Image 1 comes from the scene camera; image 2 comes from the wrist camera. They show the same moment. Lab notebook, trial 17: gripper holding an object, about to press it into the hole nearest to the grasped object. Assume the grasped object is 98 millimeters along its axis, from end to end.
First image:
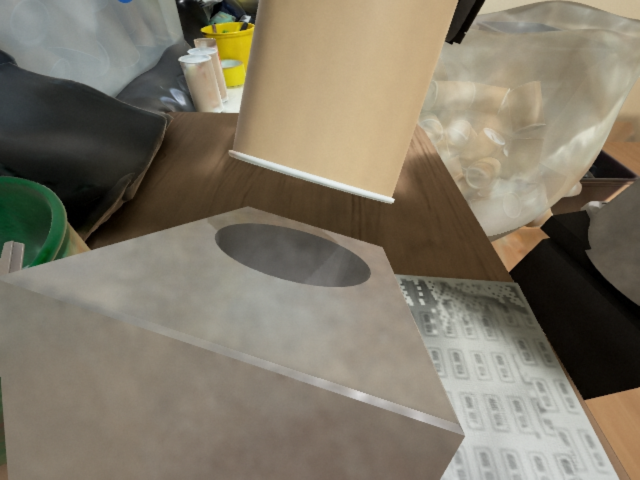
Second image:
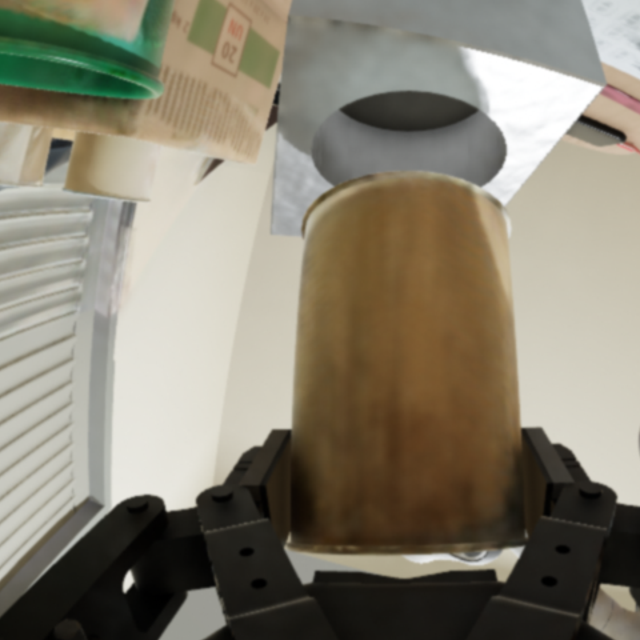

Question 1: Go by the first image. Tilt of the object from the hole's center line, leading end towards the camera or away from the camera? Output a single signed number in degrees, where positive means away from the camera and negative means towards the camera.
-1.4
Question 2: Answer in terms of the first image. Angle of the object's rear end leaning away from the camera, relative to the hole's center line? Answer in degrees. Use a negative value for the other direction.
1.4
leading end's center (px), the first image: x=313, y=180
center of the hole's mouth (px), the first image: x=296, y=248
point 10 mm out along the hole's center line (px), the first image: x=302, y=227
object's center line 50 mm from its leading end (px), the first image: x=351, y=43
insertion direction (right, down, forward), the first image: [-0.27, 0.93, 0.26]
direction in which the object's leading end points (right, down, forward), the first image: [-0.28, 0.93, 0.24]
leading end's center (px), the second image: x=406, y=230
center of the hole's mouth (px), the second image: x=409, y=155
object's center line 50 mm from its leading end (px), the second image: x=408, y=380
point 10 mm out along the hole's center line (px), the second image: x=409, y=178
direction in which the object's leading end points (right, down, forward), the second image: [-0.03, -0.98, 0.21]
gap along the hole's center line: 30 mm
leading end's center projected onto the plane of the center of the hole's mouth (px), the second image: x=406, y=156
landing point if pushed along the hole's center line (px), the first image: x=294, y=248
